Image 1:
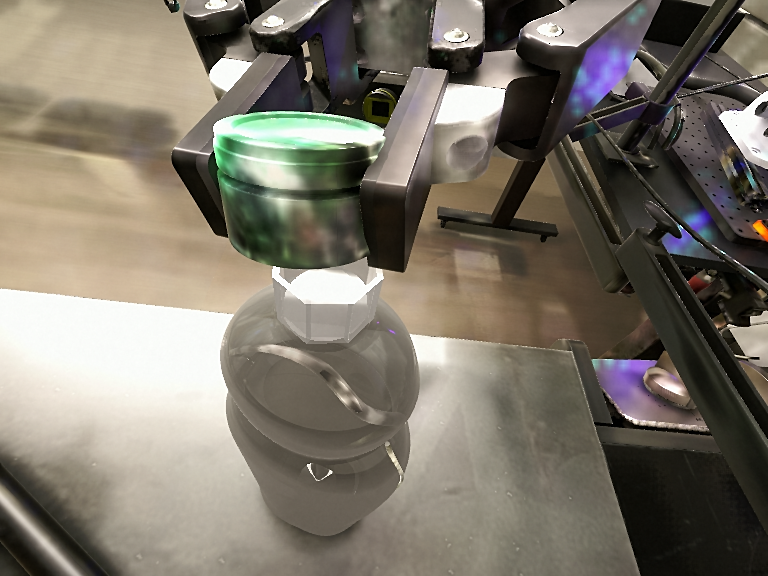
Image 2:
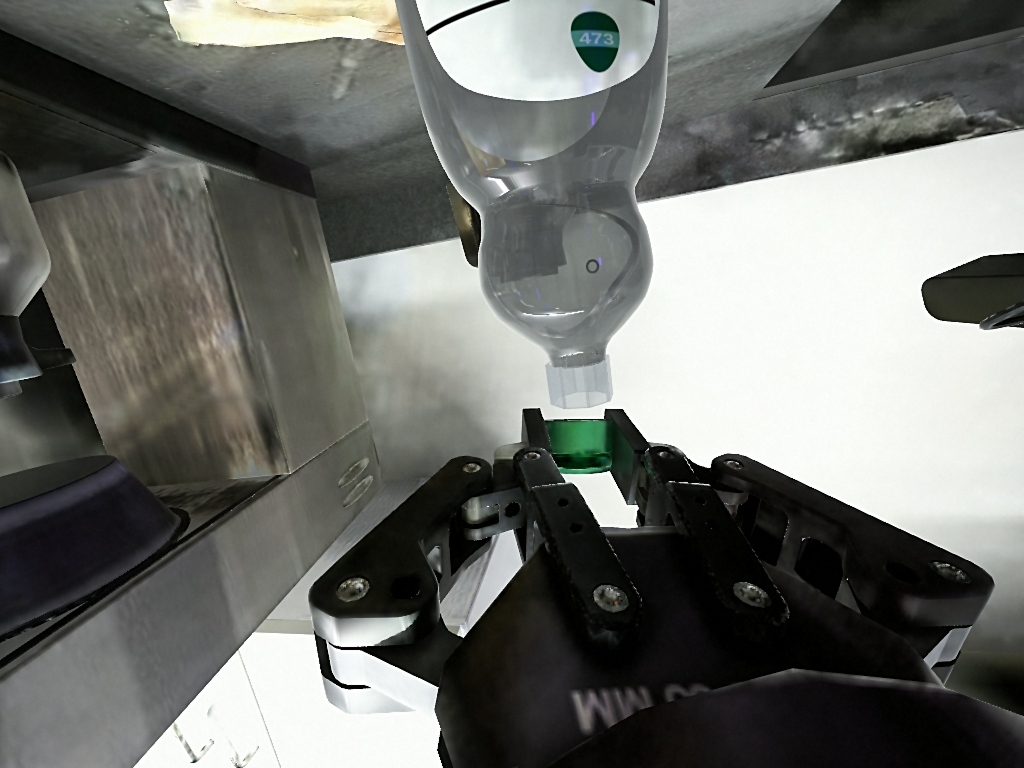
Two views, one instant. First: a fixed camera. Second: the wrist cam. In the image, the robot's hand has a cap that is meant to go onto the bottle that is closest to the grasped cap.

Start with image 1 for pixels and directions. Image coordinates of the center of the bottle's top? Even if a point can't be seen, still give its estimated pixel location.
(328, 260)
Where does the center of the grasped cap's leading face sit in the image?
(308, 231)
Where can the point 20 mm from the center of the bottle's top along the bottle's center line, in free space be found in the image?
(333, 186)
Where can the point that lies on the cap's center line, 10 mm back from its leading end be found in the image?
(307, 182)
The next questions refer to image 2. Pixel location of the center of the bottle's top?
(581, 399)
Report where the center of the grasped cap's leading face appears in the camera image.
(573, 419)
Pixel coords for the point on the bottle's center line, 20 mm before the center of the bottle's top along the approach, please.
(587, 446)
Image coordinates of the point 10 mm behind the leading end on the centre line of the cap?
(573, 444)
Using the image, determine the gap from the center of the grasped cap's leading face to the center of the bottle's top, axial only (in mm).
8.1
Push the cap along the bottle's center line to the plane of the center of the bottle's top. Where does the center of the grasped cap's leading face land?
(571, 400)
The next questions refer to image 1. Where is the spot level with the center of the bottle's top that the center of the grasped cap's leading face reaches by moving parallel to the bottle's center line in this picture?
(308, 257)
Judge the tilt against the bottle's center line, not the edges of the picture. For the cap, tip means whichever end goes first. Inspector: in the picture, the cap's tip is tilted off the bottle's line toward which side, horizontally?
Right
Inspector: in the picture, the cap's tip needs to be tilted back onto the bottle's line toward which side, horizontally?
Left
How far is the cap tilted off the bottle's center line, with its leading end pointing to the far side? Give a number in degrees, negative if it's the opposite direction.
-19
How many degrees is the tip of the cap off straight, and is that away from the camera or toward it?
19°, toward the camera
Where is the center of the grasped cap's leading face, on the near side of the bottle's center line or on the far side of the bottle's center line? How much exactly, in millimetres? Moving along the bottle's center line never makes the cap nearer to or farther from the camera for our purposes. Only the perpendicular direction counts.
0.5 mm to the far side
